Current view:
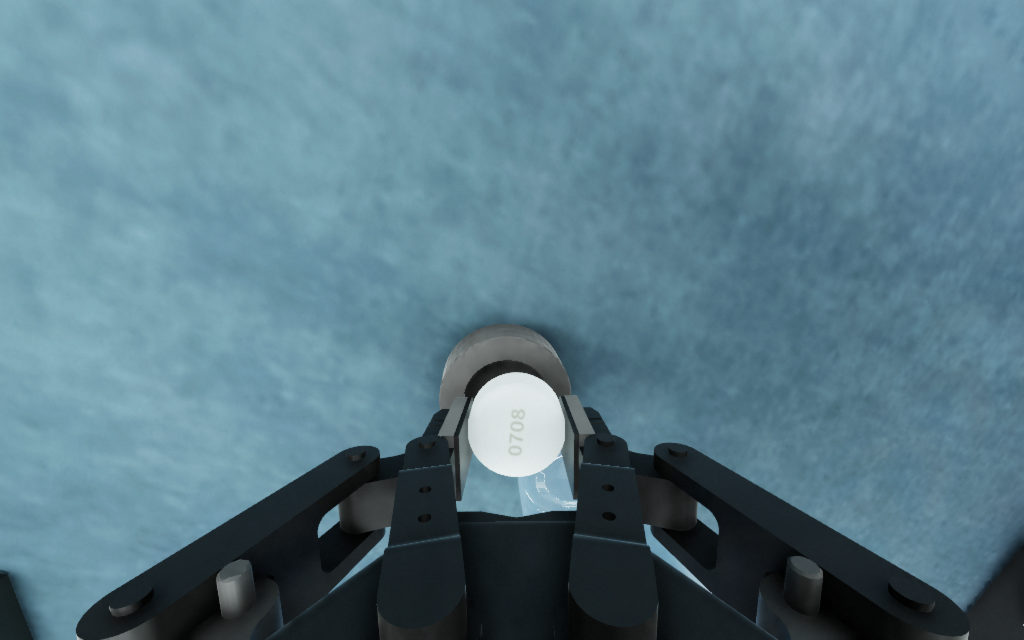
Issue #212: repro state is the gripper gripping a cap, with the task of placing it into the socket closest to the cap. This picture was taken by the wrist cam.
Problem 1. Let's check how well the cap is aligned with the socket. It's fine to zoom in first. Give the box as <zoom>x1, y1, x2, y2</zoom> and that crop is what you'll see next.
<zoom>450, 300, 620, 470</zoom>
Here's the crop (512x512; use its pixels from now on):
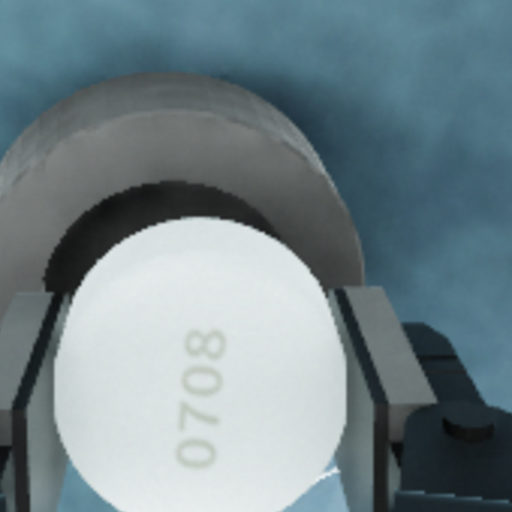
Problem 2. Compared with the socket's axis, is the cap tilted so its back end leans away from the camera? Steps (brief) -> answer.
Leading end at [199, 344]
10 mm back along its center line: [200, 376]
If it were straight, that would be at [207, 384]
The difference has a component of 9.0 px towards the camera
At about 7.04 px/mm, that's 9.0 / 7.04 = 1.3 mm
Its back end leans asin(1.3 / 10) = 7° that way, so its leading end points away from the camera
Answer: No
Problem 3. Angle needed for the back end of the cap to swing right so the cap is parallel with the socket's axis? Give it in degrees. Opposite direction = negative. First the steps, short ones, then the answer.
Leading end at [199, 344]
10 mm back along its center line: [200, 376]
If it were straight, that would be at [207, 384]
The difference has a component of 5.8 px left
At about 7.99 px/mm, that's 5.8 / 7.99 = 0.7 mm
Its back end leans asin(0.7 / 10) = 4° that way, so its leading end points right
Answer: 4
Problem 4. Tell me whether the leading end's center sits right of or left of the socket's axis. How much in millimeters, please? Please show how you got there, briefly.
Leading end at [199, 344], socket at [169, 301]
Gap along the axis ≈ 13.0 mm
Pushed straight in, it lands at [190, 298]
Its miss has a component of 21.2 px right
Scale that way ≈ 6.92 px/mm
Offset = 21.2 / 6.92 = 3.1 mm
Answer: Right, 3.1 mm
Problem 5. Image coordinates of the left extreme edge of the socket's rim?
[42, 324]
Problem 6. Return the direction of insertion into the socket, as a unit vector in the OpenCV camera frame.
[-0.09, -0.27, 0.96]
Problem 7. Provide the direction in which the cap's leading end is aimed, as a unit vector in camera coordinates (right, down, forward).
[0.00, -0.16, 0.99]
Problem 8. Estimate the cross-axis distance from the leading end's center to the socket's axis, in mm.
3.1 mm
